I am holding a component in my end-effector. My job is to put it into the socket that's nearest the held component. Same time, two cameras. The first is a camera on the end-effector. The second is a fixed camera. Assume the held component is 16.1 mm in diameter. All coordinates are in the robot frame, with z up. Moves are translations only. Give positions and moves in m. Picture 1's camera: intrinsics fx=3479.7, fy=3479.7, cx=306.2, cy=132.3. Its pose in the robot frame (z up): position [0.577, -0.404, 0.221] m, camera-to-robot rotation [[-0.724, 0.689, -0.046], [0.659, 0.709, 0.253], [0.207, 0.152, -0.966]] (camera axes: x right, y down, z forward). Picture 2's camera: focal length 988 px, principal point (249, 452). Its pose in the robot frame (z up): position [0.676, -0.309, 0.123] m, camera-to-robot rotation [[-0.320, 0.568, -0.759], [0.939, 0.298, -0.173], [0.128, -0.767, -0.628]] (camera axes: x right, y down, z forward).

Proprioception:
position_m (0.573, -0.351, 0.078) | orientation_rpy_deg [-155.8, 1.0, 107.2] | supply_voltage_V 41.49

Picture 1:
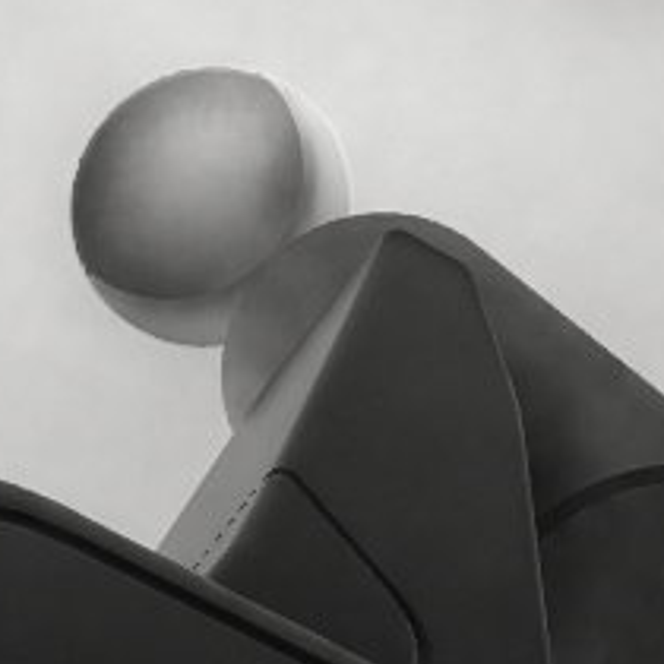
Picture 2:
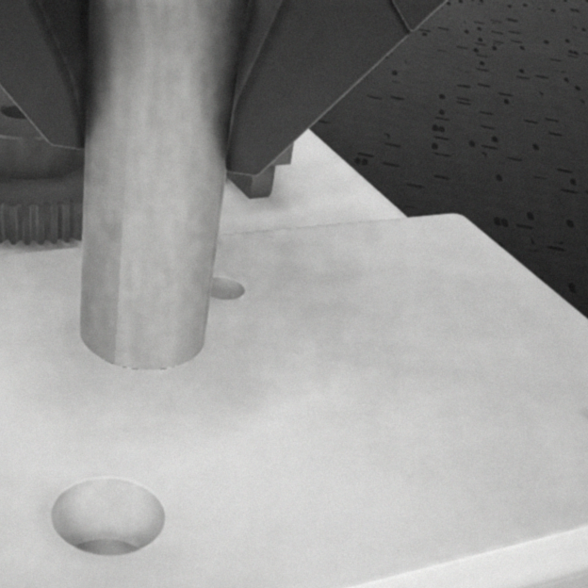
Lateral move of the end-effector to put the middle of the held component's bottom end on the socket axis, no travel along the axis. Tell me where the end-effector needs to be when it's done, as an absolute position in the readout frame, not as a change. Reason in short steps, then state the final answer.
Now at (0.573, -0.351, 0.078)
Move by (0.000, -0.003, 0.000)
x: 0.573 + 0.000 = 0.573
y: -0.351 - 0.003 = -0.354
z: 0.078 + 0.000 = 0.078
Final answer: (0.573, -0.354, 0.078)
